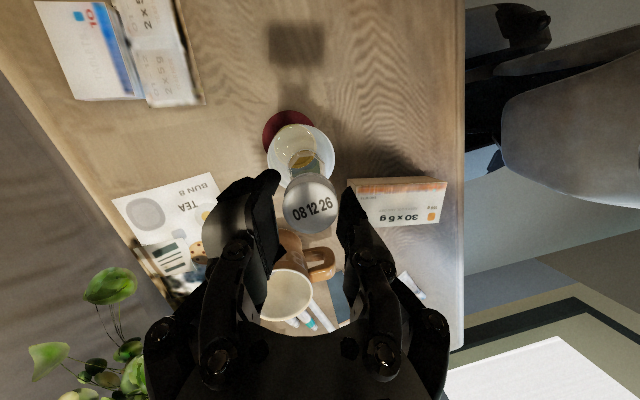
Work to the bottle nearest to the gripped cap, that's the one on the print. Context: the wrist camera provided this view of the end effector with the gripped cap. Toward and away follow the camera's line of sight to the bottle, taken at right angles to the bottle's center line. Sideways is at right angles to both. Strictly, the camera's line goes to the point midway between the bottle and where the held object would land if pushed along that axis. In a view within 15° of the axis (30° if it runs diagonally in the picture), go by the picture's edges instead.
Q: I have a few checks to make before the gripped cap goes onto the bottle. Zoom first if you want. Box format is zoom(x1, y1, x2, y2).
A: zoom(260, 130, 380, 250)
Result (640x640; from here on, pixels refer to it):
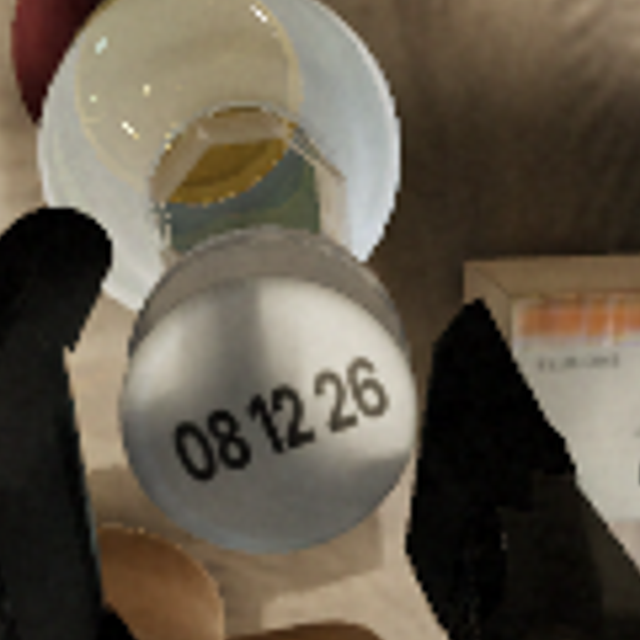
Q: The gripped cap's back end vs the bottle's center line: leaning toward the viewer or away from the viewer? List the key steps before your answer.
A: Leading end at (269, 358)
20 mm back along its center line: (269, 420)
If it were straight, that would be at (292, 422)
The difference has a component of 10.3 px toward the viewer
At about 9.11 px/mm, that's 10.3 / 9.11 = 1.1 mm
Its back end leans asin(1.1 / 20) = 3° that way, so its leading end points away from the viewer
=> Toward
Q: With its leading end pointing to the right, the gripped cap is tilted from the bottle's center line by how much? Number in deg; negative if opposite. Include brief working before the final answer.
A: Leading end at (269, 358)
20 mm back along its center line: (269, 420)
If it were straight, that would be at (292, 422)
The difference has a component of 20.6 px to the left
At about 9.92 px/mm, that's 20.6 / 9.92 = 2.1 mm
Its back end leans asin(2.1 / 20) = 6° that way, so its leading end points to the right
=> 6
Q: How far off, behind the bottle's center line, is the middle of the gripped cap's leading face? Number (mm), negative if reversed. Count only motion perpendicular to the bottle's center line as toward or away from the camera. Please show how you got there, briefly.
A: Leading end at (269, 358), bottle at (255, 228)
Gap along the axis ≈ 17.7 mm
Pushed straight on, it lands at (253, 315)
Its miss has a component of 79.6 px away from the viewer
Scale that way ≈ 7.4 px/mm
Offset = 79.6 / 7.4 = 10.8 mm
=> 10.8
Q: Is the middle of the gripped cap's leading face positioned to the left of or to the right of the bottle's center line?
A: Left
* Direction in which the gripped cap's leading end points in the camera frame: [-0.04, -0.32, 0.94]
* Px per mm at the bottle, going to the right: 7.7
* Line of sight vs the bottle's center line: 14 deg
